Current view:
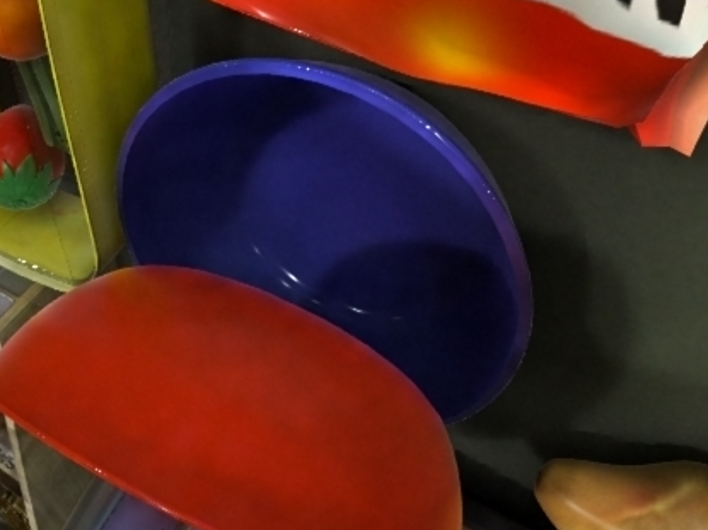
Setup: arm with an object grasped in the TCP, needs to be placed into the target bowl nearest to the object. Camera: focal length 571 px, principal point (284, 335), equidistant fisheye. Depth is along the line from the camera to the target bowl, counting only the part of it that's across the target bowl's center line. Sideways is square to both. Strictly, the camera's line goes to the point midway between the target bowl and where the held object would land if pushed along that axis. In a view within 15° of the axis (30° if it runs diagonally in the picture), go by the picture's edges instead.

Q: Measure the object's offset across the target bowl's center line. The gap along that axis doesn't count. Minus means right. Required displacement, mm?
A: 8.1 mm
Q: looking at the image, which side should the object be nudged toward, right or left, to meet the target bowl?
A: left
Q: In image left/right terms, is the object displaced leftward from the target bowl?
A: No
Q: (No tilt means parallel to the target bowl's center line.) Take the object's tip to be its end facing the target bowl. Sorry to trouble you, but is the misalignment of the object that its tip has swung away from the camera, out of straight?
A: No
